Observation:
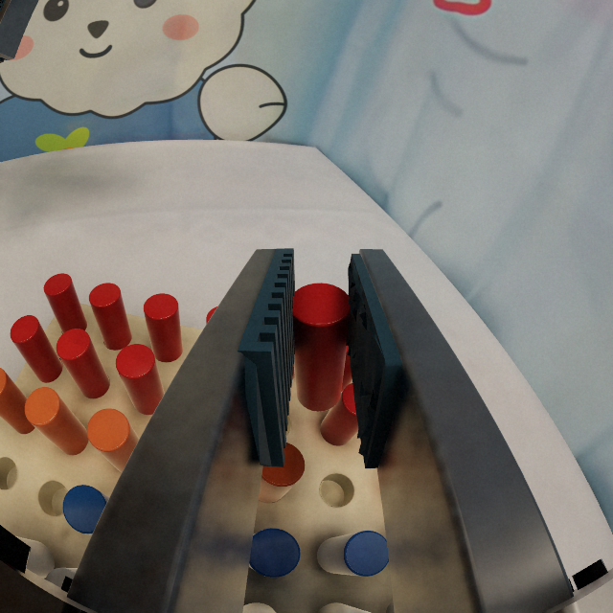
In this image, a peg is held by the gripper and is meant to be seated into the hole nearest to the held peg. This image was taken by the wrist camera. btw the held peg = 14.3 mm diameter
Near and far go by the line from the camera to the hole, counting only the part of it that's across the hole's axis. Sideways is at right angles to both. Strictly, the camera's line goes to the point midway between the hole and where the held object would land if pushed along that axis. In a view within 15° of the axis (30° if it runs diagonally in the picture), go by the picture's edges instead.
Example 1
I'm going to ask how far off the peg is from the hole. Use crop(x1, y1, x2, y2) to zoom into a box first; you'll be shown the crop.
crop(200, 260, 430, 490)
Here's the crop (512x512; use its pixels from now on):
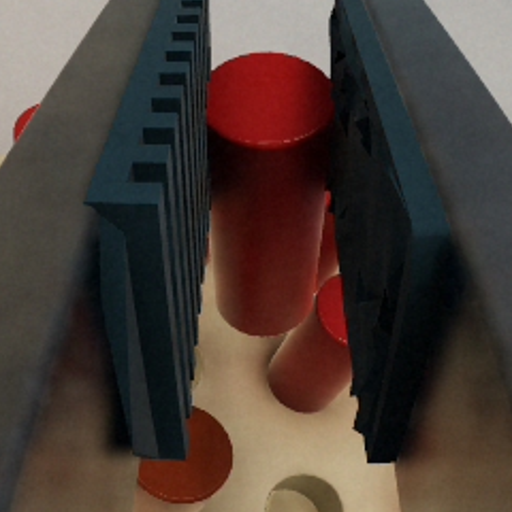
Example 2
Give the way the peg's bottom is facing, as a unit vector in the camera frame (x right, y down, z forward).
[0.02, 0.72, 0.69]
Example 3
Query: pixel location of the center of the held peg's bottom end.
x=264, y=295
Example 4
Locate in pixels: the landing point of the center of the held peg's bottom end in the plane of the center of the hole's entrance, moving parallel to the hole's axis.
x=218, y=378
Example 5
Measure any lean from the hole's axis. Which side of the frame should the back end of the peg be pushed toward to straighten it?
Right
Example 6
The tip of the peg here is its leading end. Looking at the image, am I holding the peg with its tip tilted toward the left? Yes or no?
No
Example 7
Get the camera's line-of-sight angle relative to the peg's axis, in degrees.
30 degrees
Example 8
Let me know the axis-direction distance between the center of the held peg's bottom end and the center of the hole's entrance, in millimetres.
32.2 mm
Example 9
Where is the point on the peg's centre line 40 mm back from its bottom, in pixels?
x=267, y=95
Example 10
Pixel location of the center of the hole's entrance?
x=165, y=362
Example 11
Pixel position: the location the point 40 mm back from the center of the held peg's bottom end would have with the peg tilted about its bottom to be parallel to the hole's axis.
x=363, y=105
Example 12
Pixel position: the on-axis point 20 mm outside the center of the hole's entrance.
x=183, y=313
